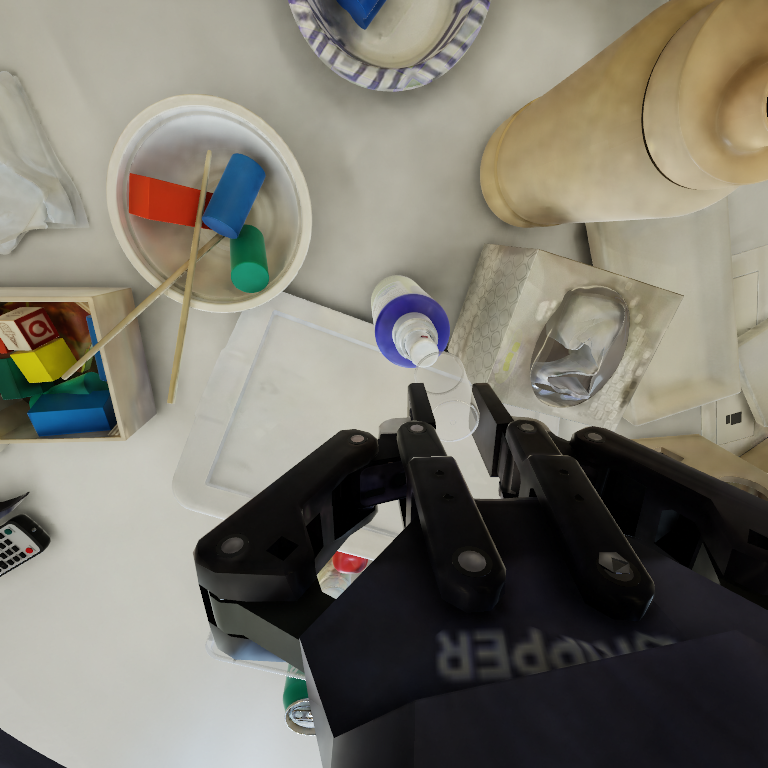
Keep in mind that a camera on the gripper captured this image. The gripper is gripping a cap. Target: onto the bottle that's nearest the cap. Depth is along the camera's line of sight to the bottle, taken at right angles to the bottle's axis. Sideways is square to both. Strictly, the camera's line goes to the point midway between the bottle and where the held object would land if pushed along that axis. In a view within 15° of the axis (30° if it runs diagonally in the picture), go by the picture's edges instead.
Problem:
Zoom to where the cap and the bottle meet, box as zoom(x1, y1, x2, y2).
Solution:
zoom(350, 320, 490, 460)
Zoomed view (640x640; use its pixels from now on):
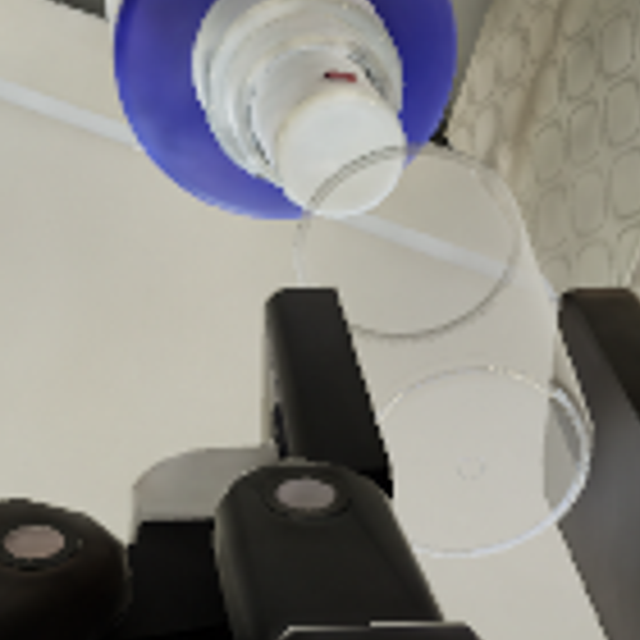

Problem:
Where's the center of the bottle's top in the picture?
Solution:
(340, 155)

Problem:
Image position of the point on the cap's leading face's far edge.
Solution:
(455, 327)

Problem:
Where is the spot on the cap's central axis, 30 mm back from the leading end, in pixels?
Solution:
(457, 419)

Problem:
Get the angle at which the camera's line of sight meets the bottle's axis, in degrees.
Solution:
18°

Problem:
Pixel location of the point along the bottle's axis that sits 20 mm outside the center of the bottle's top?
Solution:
(366, 204)

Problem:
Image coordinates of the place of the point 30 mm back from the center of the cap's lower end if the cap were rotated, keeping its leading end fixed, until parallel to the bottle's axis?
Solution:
(469, 355)

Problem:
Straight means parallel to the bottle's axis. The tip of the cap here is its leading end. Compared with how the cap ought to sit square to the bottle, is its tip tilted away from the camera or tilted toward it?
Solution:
Toward it

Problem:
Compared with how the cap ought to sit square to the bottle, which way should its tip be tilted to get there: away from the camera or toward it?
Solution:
Away from the camera

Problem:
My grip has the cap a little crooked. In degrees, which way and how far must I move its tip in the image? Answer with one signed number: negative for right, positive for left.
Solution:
7°

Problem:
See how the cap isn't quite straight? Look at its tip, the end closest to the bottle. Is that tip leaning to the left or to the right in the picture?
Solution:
Right

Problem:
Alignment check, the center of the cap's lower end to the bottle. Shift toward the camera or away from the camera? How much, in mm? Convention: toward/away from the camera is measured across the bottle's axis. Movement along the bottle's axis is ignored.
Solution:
away, 0.1 mm

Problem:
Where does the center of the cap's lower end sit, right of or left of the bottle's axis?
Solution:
right

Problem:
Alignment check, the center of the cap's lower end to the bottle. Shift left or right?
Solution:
left
